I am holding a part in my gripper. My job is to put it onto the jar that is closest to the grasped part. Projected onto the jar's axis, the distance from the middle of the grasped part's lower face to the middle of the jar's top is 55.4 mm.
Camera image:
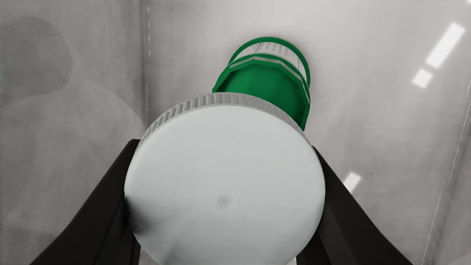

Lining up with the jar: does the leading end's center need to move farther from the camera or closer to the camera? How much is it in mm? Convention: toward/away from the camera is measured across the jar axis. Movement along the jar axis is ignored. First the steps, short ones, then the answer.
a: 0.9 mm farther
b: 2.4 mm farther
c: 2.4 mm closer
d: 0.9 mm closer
Leading end at (224, 182), jar at (258, 109)
Gap along the axis ≈ 55.4 mm
Pushed straight on, it lands at (250, 109)
Its miss has a component of 2.4 px farther from the camera
Scale that way ≈ 2.71 px/mm
Offset = 2.4 / 2.71 = 0.9 mm
So: d
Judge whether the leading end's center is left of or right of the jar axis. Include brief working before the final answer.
Leading end at (224, 182), jar at (258, 109)
Gap along the axis ≈ 55.4 mm
Pushed straight on, it lands at (250, 109)
Its miss has a component of 7.3 px left
Scale that way ≈ 2.85 px/mm
Offset = 7.3 / 2.85 = 2.6 mm
So: left
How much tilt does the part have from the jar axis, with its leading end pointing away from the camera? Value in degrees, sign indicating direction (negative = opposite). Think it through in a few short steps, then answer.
Leading end at (224, 182)
10 mm back along its center line: (226, 204)
If it were straight, that would be at (216, 205)
The difference has a component of 3.7 px closer to the camera
At about 4.33 px/mm, that's 3.7 / 4.33 = 0.9 mm
Its rear end leans asin(0.9 / 10) = 5° that way, so its leading end points farther from the camera
So: +5
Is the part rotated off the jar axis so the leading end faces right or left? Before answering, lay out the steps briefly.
Leading end at (224, 182)
10 mm back along its center line: (226, 204)
If it were straight, that would be at (216, 205)
The difference has a component of 9.4 px right
At about 5.05 px/mm, that's 9.4 / 5.05 = 1.9 mm
Its rear end leans asin(1.9 / 10) = 11° that way, so its leading end points left
So: left
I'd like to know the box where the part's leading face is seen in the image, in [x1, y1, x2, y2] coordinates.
[131, 92, 315, 260]
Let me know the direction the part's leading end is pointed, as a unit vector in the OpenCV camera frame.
[-0.06, -0.32, 0.94]
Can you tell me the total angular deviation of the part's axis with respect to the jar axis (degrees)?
12
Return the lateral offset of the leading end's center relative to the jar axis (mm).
2.7
